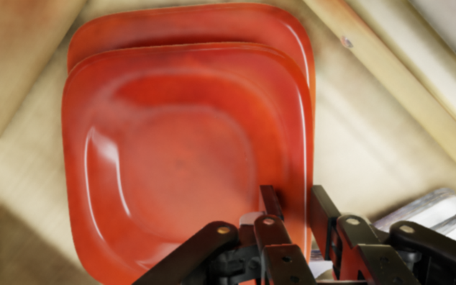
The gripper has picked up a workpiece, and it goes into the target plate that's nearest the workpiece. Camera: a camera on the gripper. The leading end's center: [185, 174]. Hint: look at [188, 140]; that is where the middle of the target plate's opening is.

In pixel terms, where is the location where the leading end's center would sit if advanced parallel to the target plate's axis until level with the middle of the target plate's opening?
[191, 165]

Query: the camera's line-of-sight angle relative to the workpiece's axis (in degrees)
24

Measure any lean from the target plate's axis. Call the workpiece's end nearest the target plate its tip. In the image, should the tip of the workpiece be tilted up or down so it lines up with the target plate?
up

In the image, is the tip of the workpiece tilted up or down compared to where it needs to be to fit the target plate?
down

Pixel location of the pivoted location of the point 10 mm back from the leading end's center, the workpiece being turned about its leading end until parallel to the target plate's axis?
[180, 181]

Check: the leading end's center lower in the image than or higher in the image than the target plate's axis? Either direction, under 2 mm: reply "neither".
Lower

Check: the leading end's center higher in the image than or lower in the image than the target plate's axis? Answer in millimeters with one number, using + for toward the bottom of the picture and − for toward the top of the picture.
+17.6

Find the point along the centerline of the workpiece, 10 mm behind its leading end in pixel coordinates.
[179, 178]

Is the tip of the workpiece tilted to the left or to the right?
The tip is tilted to the right.

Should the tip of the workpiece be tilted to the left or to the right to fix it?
The tip should be tilted to the left.

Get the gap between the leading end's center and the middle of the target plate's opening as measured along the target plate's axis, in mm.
14.2

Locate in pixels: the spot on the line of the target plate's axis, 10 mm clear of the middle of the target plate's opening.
[183, 145]

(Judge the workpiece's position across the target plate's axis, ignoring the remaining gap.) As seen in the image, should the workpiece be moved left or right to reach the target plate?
Left

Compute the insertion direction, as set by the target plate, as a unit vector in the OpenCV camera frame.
[0.16, -0.33, 0.93]

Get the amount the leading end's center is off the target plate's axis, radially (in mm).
17.7
